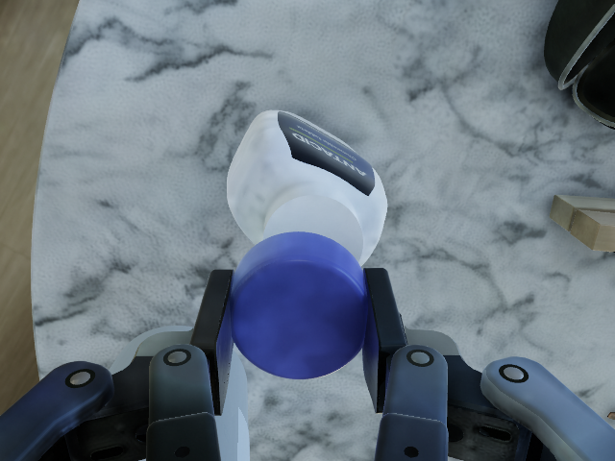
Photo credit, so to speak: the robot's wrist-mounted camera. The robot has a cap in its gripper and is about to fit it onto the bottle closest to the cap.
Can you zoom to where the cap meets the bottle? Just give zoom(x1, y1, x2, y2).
zoom(160, 140, 410, 390)
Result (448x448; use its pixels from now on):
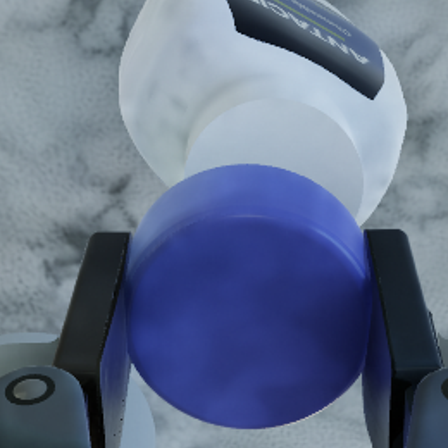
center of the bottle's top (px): [273, 187]
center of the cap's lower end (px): [249, 275]
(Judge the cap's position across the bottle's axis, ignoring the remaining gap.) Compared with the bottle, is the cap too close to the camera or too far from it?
Too far
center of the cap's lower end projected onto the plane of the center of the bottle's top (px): [245, 195]
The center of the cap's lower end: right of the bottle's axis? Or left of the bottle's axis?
left
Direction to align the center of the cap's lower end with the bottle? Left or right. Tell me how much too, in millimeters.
right, 5.4 mm
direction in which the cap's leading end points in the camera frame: [-0.01, -0.40, 0.92]
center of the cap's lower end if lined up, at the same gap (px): [282, 265]
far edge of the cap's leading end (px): [259, 377]
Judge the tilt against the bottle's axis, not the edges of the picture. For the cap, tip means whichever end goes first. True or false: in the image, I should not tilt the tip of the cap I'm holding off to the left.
False
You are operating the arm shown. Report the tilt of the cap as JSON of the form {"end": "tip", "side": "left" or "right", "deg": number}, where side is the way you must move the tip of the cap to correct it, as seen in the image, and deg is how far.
{"end": "tip", "side": "left", "deg": 2}
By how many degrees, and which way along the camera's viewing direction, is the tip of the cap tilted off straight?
4° toward the camera
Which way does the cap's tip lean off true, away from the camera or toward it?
Toward
